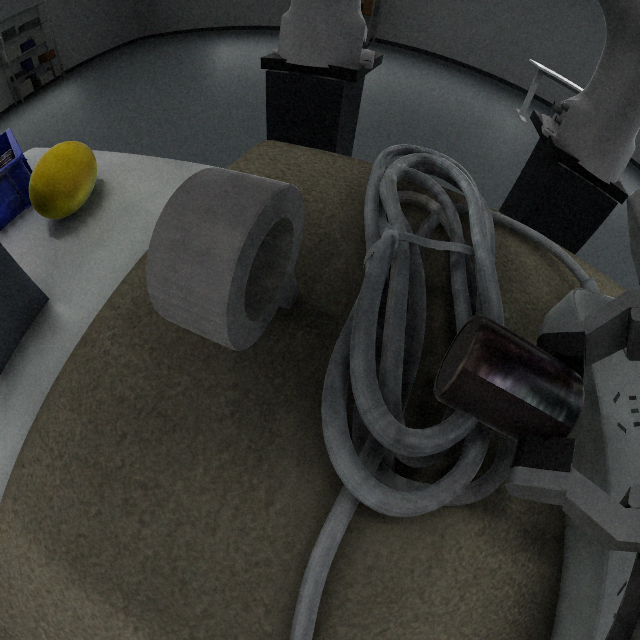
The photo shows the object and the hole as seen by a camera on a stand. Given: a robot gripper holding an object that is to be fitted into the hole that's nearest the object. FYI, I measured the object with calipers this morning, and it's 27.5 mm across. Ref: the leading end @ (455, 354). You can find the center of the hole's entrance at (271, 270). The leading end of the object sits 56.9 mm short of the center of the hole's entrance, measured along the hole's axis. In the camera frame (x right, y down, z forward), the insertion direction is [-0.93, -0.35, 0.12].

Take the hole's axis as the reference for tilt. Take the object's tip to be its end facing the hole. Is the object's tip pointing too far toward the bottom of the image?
No
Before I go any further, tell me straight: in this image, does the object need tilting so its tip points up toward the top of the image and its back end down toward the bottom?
No
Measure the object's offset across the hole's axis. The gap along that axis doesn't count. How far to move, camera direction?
3.2 mm toward the camera.
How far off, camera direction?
3.2 mm too far from the camera.
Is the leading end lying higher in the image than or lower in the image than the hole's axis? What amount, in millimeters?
4.3 mm lower
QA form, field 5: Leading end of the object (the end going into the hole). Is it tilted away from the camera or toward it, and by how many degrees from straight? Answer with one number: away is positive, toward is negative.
5°
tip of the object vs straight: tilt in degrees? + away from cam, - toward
+5°
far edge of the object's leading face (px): (446, 350)
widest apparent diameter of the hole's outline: 110 px
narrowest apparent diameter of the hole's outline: 35 px
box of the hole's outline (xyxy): [244, 217, 293, 321]
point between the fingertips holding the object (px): (525, 406)
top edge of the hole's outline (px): (290, 219)
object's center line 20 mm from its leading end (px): (509, 384)
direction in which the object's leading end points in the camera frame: [-0.87, -0.46, 0.19]
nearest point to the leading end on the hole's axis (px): (463, 341)
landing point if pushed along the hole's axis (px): (269, 285)
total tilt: 8°
